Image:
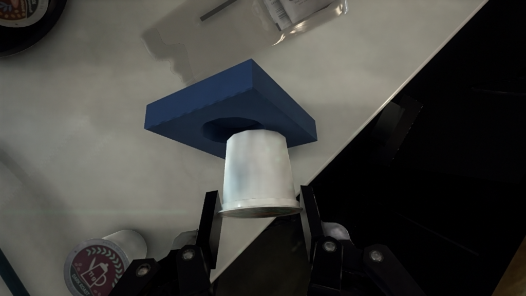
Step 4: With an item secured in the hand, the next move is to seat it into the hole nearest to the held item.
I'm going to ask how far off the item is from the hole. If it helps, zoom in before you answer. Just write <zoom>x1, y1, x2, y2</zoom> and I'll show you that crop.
<zoom>160, 70, 350, 260</zoom>
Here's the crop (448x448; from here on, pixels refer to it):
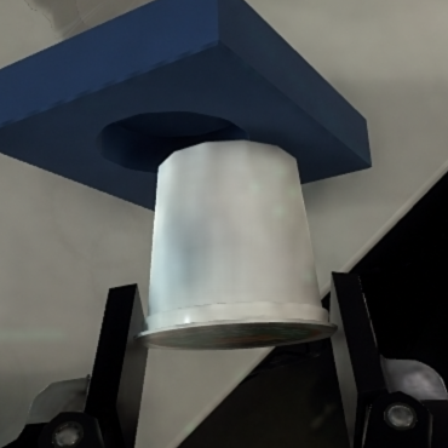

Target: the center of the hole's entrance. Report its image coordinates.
[173, 146]

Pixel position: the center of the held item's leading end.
[227, 166]

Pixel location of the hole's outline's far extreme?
[177, 174]

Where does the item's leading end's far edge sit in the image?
[226, 190]

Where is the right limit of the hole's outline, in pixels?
[251, 144]

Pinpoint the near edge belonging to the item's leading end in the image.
[230, 138]

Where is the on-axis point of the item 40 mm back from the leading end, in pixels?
[235, 315]

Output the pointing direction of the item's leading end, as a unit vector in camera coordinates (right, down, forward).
[-0.05, -0.94, 0.35]

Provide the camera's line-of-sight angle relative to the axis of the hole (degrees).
66°

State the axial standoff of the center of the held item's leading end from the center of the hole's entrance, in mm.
2.6 mm

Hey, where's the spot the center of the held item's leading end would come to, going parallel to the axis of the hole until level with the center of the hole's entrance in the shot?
[227, 157]

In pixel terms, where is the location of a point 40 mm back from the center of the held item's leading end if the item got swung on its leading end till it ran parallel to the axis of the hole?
[233, 316]

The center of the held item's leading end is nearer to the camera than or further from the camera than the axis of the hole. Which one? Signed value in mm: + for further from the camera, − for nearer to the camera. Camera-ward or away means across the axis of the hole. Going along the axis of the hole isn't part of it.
8.6

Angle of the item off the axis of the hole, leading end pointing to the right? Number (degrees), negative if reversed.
0

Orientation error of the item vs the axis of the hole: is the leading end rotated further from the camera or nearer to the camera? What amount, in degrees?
0°
